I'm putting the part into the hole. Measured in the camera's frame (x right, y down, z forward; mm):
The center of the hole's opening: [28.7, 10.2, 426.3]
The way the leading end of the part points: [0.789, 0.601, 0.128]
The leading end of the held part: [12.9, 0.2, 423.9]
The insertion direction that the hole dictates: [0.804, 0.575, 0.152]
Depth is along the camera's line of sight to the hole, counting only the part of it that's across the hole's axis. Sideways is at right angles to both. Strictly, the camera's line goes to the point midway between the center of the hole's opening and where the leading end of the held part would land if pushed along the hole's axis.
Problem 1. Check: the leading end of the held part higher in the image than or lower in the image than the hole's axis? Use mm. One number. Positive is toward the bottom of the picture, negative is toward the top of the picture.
1
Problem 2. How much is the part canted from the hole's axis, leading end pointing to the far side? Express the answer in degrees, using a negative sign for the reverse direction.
-1.4
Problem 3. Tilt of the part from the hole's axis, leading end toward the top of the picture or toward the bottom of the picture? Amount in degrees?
down, 1.7°
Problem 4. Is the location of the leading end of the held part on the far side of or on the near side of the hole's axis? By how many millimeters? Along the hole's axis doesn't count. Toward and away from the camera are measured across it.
0 mm
